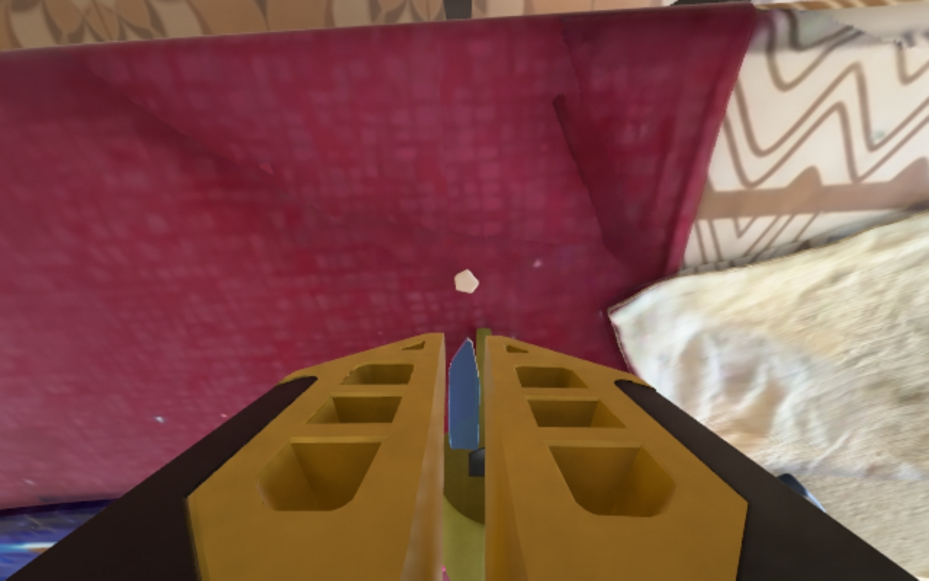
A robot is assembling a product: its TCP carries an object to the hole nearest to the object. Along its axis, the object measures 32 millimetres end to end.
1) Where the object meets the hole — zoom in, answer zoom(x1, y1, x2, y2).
zoom(350, 300, 550, 500)
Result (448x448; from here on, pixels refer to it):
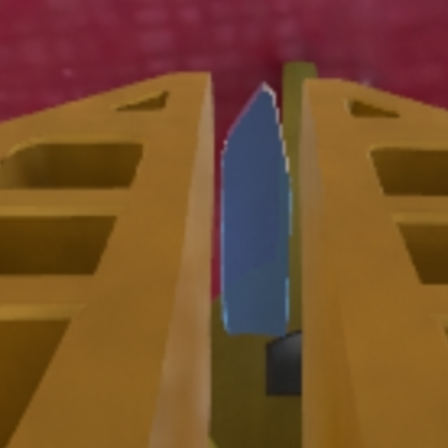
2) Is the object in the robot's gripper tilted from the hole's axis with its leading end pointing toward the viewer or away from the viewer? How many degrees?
17 deg toward
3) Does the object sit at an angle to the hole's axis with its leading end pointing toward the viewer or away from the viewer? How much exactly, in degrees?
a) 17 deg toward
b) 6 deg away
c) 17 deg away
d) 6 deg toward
a
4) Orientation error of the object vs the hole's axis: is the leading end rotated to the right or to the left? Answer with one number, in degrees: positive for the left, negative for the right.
-1
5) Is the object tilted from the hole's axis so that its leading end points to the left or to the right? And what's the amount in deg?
1 deg right
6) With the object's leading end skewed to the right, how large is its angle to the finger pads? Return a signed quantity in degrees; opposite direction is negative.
0
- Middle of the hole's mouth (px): (321,360)
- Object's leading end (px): (256,329)
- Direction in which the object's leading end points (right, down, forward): [-0.01, 0.98, 0.18]
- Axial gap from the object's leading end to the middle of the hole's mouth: 5.5 mm
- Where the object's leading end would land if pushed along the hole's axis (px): (255,357)
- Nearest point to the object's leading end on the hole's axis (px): (323,332)
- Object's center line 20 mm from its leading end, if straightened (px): (256,211)
